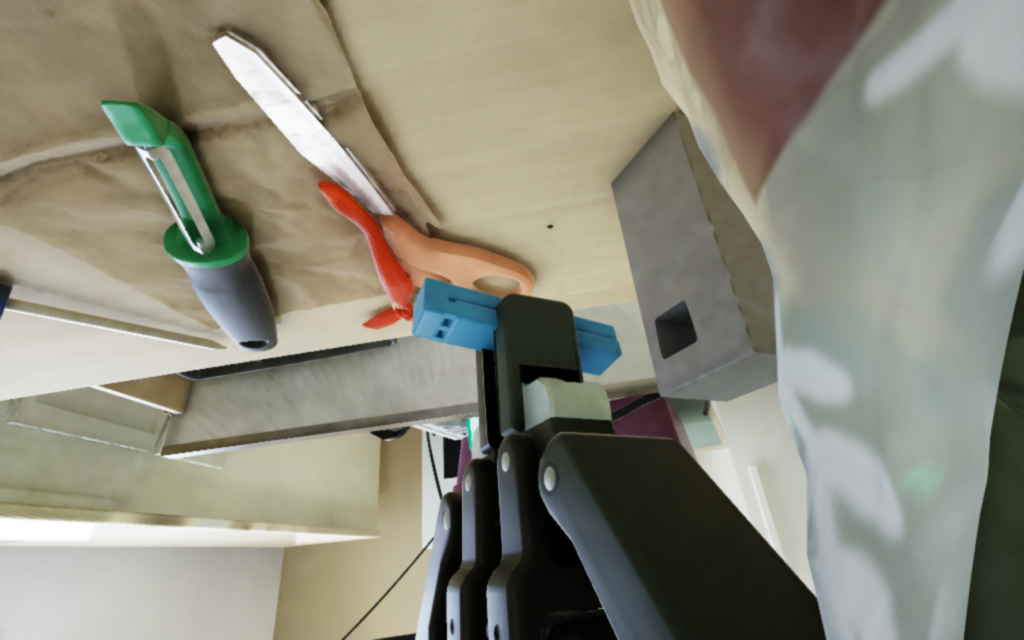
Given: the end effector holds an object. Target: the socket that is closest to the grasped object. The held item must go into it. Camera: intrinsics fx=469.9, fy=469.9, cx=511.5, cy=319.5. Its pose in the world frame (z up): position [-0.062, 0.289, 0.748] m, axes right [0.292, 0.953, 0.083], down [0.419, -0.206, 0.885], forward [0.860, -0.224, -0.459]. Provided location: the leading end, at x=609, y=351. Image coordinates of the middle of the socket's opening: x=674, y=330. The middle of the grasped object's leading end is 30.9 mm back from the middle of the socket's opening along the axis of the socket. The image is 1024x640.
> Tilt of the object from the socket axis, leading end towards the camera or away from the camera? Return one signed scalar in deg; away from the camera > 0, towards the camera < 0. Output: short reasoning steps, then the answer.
Leading end at x=609, y=351
50 mm back along its center line: x=453, y=316
If it were straight, that would be at x=452, y=332
The difference has a component of 2.1 px away from the camera
At about 1.11 px/mm, that's 2.1 / 1.11 = 1.9 mm
Its back end leans asin(1.9 / 50) = 2° that way, so its leading end points towards the camera
=> -2
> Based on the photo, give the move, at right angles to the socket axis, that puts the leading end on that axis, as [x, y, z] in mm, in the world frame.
[1.0, -0.9, -12.0]
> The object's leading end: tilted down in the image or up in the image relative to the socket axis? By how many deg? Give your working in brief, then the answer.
Leading end at x=609, y=351
50 mm back along its center line: x=453, y=316
If it were straight, that would be at x=452, y=332
The difference has a component of 16.3 px up in the image
At about 3.78 px/mm, that's 16.3 / 3.78 = 4.3 mm
Its back end leans asin(4.3 / 50) = 5° that way, so its leading end points down in the image
=> 5 deg down
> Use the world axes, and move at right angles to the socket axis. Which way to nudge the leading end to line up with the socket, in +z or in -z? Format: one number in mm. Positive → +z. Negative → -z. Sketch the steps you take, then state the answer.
Move down in the image ≈ -9.7 mm, along [0.37, -0.33, 0.87]
Move away from the camera ≈ 7.2 mm, along [0.65, -0.58, -0.50]
z: -9.7 × 0.87 + 7.2 × -0.5 = -12.0 mm
=> -12.0
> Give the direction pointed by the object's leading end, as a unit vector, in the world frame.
[0.67, 0.74, 0.09]
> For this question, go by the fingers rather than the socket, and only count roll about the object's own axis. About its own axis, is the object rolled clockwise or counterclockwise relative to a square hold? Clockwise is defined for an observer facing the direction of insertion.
counterclockwise
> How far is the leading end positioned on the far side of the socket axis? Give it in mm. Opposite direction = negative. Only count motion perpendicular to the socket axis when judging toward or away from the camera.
-7.2
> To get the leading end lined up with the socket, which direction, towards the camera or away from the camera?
away
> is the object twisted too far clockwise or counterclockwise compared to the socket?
counterclockwise
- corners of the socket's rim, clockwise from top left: x=653, y=320, x=685, y=298, x=698, y=341, x=662, y=360
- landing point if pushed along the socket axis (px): x=685, y=360
